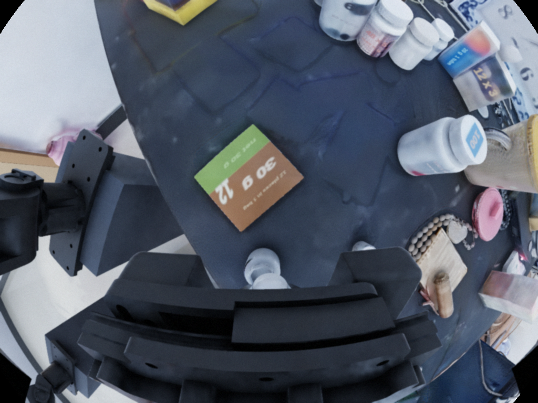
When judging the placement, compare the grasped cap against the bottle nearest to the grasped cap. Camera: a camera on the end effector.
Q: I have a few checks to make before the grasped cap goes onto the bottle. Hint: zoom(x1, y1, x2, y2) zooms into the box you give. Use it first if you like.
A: zoom(230, 250, 330, 350)
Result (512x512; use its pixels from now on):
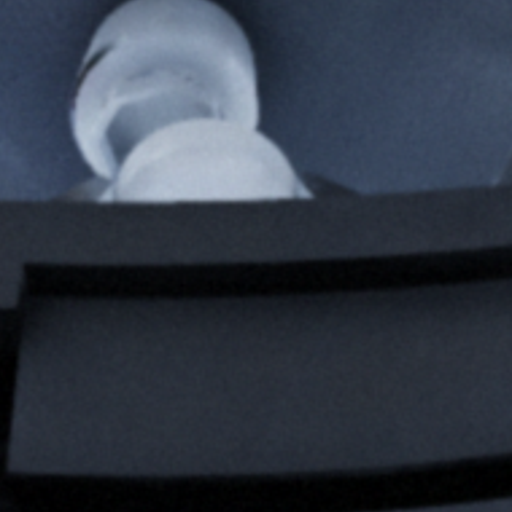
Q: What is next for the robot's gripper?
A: Shift the grasped cap 7.6 mm left and 2.0 mm to the near side. Then guide it straight on.
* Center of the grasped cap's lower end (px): (206, 198)
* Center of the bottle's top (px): (159, 148)
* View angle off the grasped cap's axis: 26°
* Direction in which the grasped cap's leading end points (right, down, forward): [0.00, -0.05, 1.00]
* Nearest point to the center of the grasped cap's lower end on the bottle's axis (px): (155, 182)
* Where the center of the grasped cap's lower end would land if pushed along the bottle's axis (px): (206, 163)
